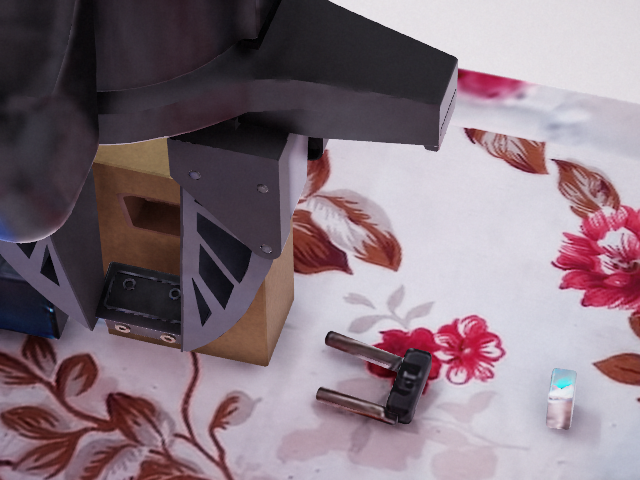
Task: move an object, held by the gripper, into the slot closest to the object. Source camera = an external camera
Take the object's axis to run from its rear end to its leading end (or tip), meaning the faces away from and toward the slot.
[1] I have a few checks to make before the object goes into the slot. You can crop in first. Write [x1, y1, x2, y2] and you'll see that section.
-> [80, 150, 330, 400]
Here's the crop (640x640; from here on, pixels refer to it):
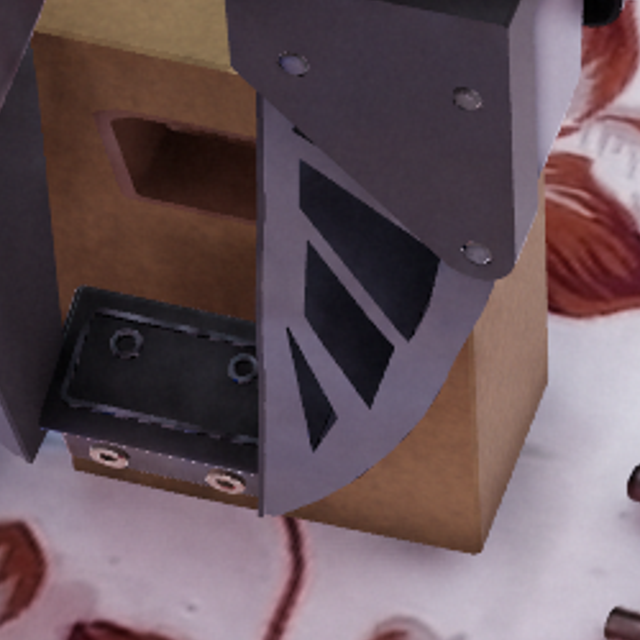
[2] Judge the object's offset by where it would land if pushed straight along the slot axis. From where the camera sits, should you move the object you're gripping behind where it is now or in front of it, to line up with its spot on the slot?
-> In front
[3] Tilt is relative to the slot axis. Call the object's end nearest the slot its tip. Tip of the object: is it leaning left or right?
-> Left.
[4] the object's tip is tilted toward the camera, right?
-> yes
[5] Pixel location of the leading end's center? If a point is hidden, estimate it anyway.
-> x=210, y=329
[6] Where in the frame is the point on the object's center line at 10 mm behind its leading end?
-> x=180, y=419
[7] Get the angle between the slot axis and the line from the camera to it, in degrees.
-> 51.1
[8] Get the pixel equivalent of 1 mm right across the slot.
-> 10.3
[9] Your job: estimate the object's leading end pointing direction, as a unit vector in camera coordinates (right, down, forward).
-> [0.26, -0.88, 0.40]
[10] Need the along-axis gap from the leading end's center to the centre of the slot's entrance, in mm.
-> 10.1
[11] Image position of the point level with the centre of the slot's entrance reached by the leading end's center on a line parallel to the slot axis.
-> x=243, y=255
